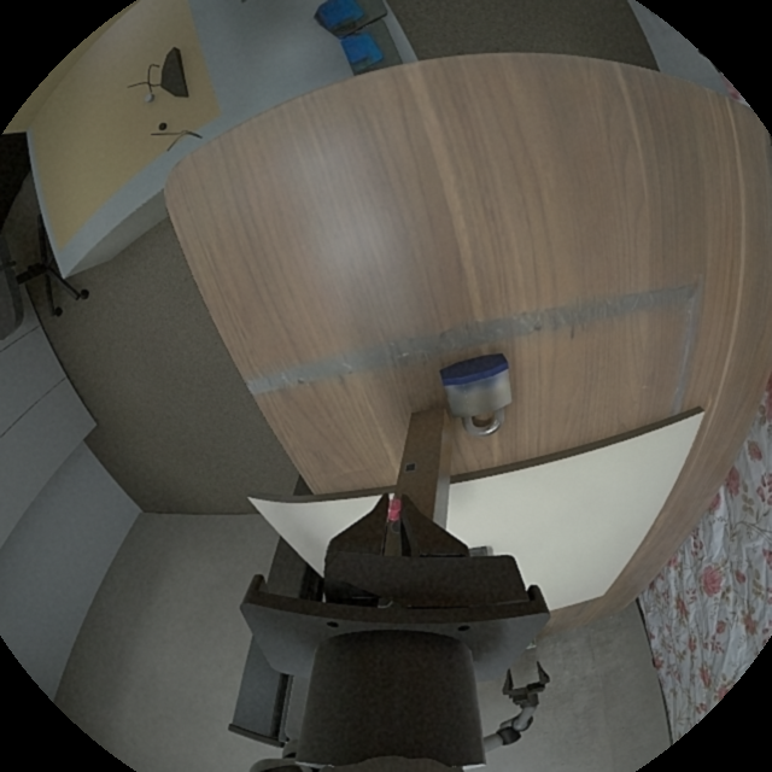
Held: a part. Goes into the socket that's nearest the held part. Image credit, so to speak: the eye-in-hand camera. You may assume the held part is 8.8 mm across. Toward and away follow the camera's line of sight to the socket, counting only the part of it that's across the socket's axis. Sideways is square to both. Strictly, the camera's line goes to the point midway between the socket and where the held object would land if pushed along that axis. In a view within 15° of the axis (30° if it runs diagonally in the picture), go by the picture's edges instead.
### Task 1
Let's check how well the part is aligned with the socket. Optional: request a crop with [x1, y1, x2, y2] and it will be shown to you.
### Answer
[330, 440, 460, 570]
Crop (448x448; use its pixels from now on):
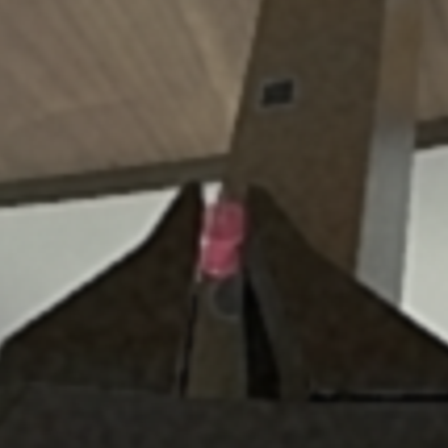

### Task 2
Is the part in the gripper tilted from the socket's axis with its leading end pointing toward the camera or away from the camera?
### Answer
Away

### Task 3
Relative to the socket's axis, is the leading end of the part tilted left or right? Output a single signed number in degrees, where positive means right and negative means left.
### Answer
-20

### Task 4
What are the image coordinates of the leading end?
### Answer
(217, 260)

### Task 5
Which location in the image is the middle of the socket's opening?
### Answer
(238, 293)

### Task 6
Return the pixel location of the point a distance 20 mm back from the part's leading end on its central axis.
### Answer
(225, 198)

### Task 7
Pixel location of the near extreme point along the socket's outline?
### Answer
(250, 310)

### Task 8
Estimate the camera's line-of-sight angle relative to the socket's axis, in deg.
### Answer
38°

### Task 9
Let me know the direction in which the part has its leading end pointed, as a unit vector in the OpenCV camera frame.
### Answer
[-0.04, 0.82, 0.57]

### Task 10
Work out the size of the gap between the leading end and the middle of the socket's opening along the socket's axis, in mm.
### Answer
11.4 mm

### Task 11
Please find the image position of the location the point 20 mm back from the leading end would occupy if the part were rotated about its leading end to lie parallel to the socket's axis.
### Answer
(175, 196)

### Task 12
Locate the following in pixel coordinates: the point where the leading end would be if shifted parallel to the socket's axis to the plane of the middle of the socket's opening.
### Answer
(239, 292)
